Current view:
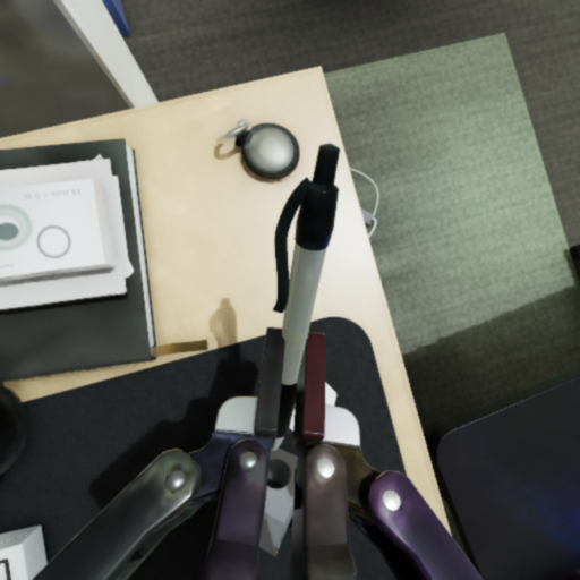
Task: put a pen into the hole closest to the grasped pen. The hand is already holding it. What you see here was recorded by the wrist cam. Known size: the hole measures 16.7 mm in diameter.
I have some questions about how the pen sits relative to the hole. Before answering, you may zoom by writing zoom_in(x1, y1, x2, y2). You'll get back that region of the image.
zoom_in(190, 370, 340, 520)
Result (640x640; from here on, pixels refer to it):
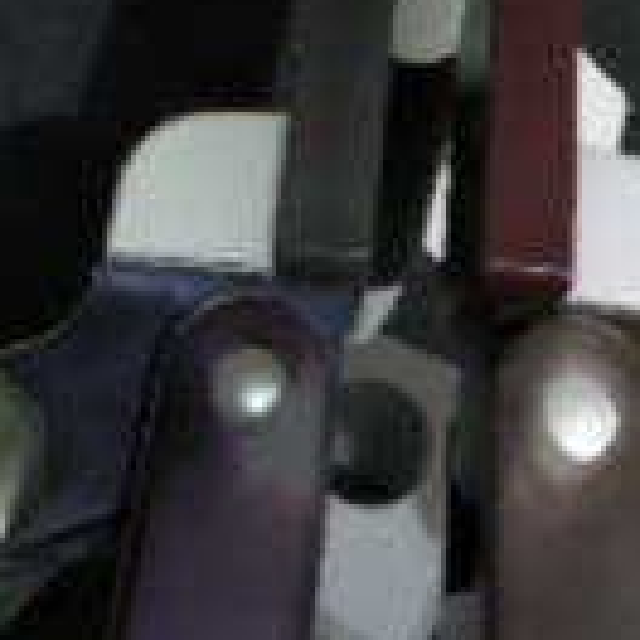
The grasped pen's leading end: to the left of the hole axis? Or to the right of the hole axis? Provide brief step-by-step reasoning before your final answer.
Leading end at (358,327), hole at (369,440)
Gap along the axis ≈ 27.4 mm
Pushed straight in, it lands at (333,459)
Its miss has a component of 31.2 px left
Scale that way ≈ 7.72 px/mm
Offset = 31.2 / 7.72 = 4.0 mm
=> left
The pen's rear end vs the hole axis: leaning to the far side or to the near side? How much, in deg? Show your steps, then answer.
If it were straight, the pen would be seen about 34° from end-on
It's seen about 29° from end-on
Its rear end leans 34 - 29 = 5° to the near side, so its leading end points to the far side
=> near side, 5 degrees
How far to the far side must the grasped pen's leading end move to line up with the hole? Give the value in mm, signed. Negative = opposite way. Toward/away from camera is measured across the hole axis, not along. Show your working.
Leading end at (358,327), hole at (369,440)
Gap along the axis ≈ 27.4 mm
Pushed straight in, it lands at (333,459)
Its miss has a component of 26.0 px to the near side
Scale that way ≈ 7.66 px/mm
Offset = 26.0 / 7.66 = 3.4 mm
=> +3.4
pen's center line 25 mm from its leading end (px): (381,204)
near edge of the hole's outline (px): (356,505)
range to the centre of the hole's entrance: 20.7 cm
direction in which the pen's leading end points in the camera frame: [-0.13, 0.81, 0.57]
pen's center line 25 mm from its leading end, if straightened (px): (385,187)
